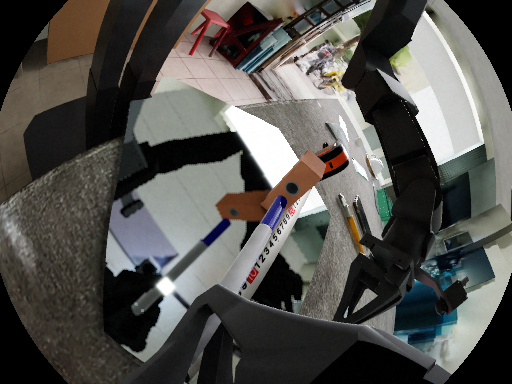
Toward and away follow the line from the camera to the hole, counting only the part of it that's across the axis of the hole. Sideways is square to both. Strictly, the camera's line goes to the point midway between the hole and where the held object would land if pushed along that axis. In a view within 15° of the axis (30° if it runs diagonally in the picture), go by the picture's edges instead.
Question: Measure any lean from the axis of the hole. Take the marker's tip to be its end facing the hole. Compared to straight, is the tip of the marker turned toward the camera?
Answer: No
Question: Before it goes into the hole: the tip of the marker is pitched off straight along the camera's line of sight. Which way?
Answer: Away from the lens
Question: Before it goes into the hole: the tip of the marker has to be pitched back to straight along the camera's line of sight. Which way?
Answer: Toward the lens
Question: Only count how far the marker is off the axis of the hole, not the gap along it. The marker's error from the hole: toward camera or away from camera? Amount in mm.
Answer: Away from camera, 3.3 mm.
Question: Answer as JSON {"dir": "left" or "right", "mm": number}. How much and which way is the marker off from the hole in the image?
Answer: {"dir": "left", "mm": 2.0}
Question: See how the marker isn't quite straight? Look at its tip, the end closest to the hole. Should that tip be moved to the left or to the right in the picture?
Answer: Right
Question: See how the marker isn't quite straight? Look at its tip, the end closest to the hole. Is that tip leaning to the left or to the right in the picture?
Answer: Left
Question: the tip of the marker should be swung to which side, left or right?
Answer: right
